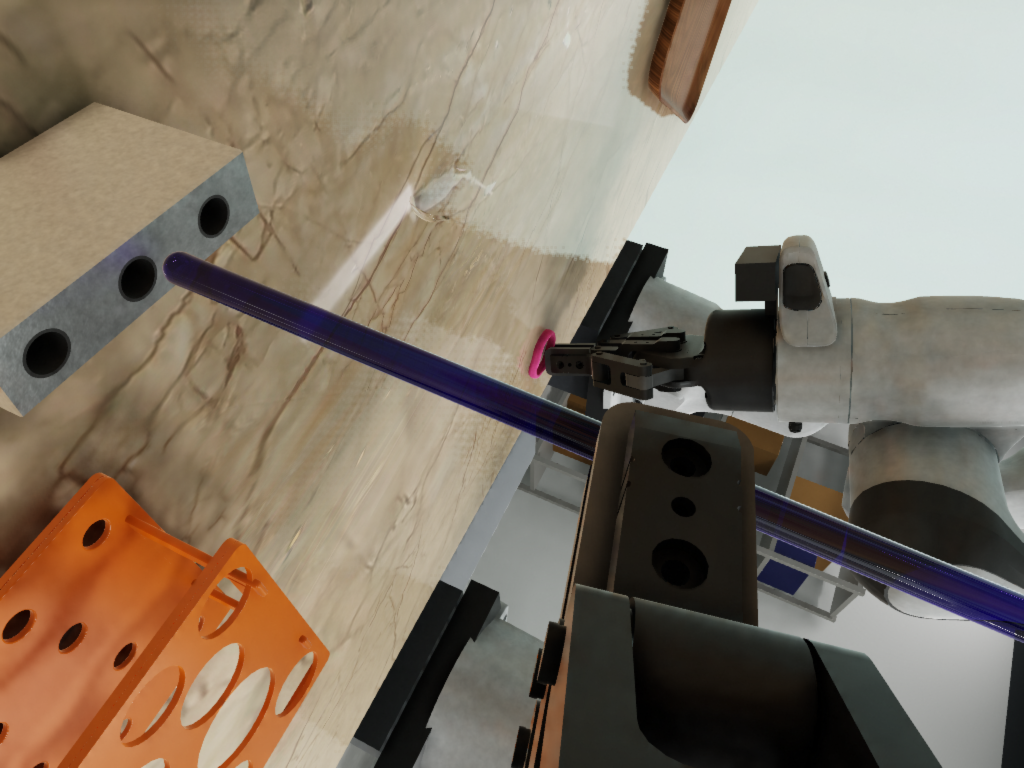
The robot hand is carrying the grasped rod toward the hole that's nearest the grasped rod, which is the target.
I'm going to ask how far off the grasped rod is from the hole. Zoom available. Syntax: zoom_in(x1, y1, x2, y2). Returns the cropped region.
zoom_in(110, 160, 320, 370)
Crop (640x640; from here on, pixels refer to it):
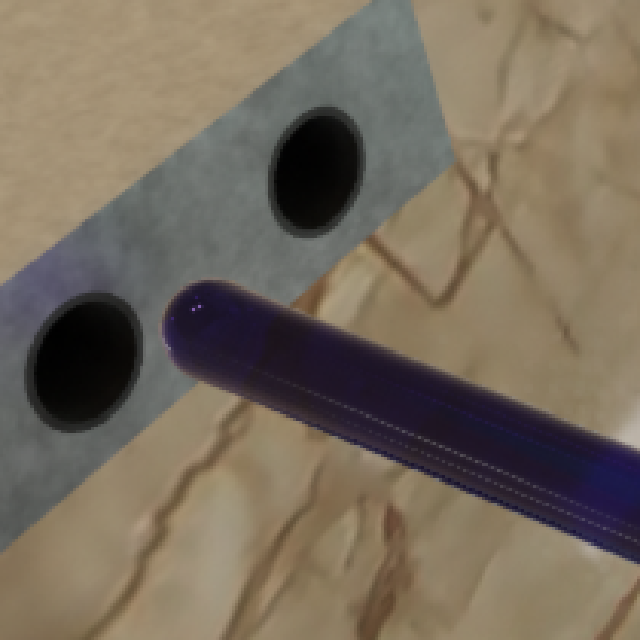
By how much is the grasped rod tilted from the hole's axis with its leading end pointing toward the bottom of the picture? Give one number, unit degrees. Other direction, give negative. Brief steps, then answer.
Leading end at (177, 315)
30 mm back along its center line: (582, 483)
If it were straight, that would be at (583, 473)
The difference has a component of 9.3 px toward the bottom of the picture
At about 17.31 px/mm, that's 9.3 / 17.31 = 0.5 mm
Its tail end leans asin(0.5 / 30) = 1° that way, so its leading end points toward the top of the picture
So: -1
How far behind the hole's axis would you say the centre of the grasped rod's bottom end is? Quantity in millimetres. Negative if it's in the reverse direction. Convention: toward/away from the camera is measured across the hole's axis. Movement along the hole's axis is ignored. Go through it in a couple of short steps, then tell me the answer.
Leading end at (177, 315), hole at (86, 362)
Gap along the axis ≈ 2.3 mm
Pushed straight in, it lands at (148, 303)
Its miss has a component of 34.7 px away from the viewer
Scale that way ≈ 12.36 px/mm
Offset = 34.7 / 12.36 = 2.8 mm
So: +2.8
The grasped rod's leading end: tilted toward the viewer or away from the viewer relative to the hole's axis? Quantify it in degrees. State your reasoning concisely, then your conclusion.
Leading end at (177, 315)
30 mm back along its center line: (582, 483)
If it were straight, that would be at (583, 473)
The difference has a component of 3.2 px away from the viewer
At about 9.43 px/mm, that's 3.2 / 9.43 = 0.3 mm
Its tail end leans asin(0.3 / 30) = 1° that way, so its leading end points toward the viewer
So: toward, 1 deg
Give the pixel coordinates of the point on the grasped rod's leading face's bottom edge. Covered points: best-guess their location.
(159, 356)
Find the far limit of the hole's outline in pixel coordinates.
(130, 378)
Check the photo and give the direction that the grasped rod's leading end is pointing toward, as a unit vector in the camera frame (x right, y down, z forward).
[-0.90, -0.36, 0.25]
